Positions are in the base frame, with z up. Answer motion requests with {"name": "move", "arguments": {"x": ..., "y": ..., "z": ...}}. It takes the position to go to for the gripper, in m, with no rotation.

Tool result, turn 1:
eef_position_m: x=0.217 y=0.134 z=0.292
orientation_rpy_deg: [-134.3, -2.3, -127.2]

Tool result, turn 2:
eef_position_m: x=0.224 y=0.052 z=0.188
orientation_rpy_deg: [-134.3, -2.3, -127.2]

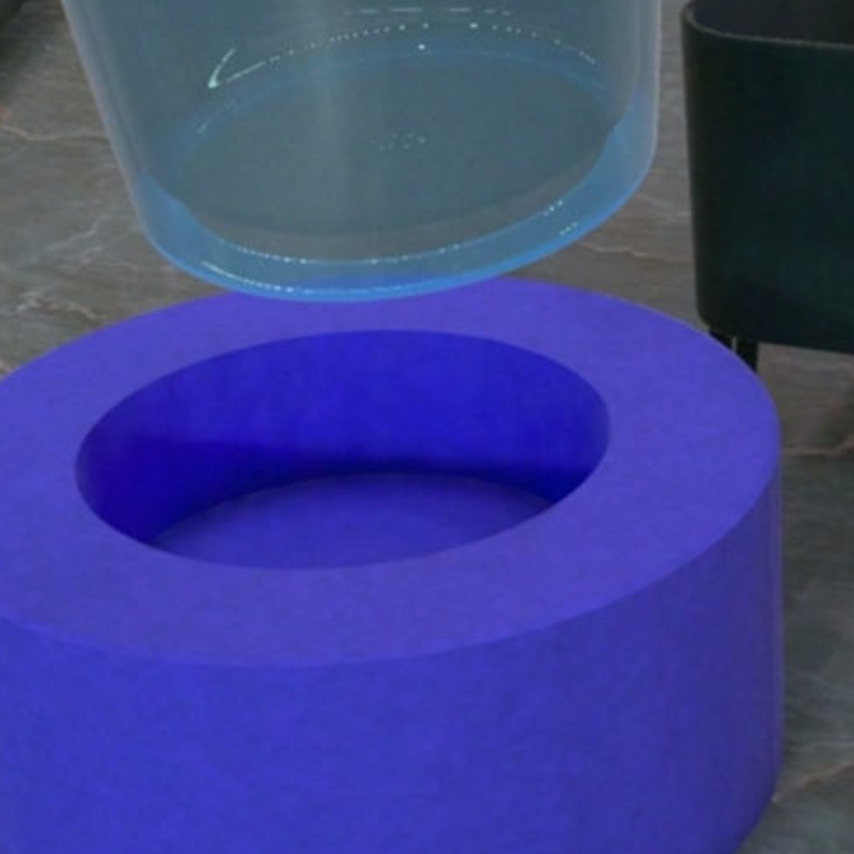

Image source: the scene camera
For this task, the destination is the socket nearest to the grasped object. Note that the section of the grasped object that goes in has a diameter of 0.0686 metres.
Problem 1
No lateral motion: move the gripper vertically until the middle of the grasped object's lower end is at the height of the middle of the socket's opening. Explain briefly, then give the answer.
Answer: Now at x=0.224 y=0.052 z=0.188
Move by x=0.000 y=0.000 z=-0.038
x: 0.224 + 0.000 = 0.224
y: 0.052 + 0.000 = 0.052
z: 0.188 - 0.038 = 0.150
=> {"name": "move", "arguments": {"x": 0.224, "y": 0.052, "z": 0.150}}
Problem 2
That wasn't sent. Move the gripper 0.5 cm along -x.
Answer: {"name": "move", "arguments": {"x": 0.219, "y": 0.052, "z": 0.188}}
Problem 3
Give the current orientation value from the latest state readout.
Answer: [-134.3, -2.3, -127.2]
